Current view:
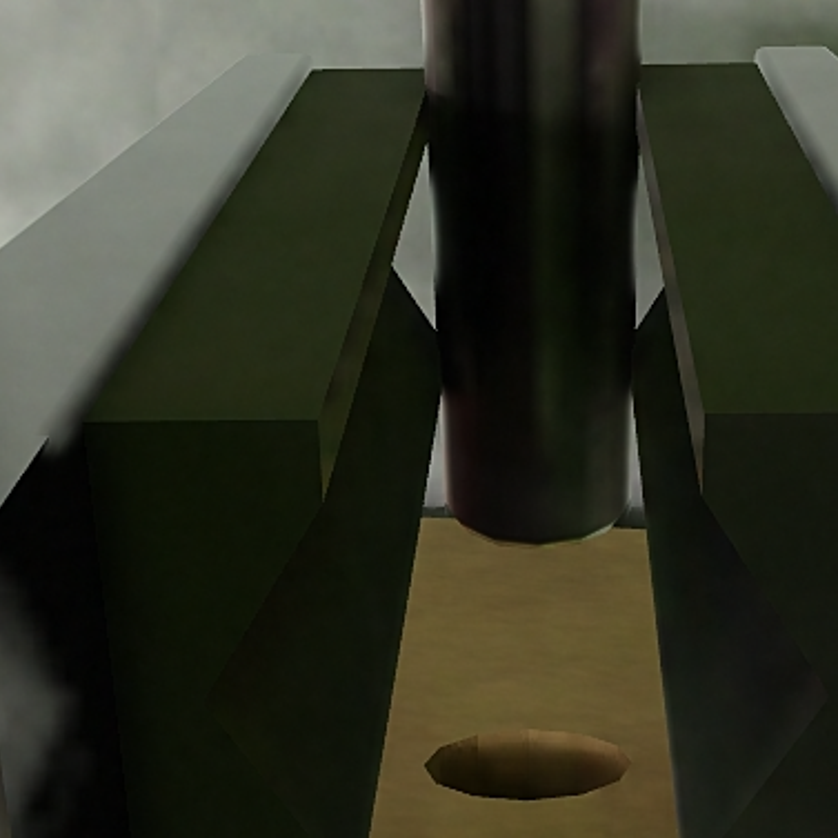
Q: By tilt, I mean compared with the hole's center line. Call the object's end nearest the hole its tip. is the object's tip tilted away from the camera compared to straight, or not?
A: yes
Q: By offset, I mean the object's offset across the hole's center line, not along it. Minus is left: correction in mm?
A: -0.9 mm
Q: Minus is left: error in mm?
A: 0.9 mm
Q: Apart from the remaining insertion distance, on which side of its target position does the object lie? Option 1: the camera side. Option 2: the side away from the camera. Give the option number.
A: 2
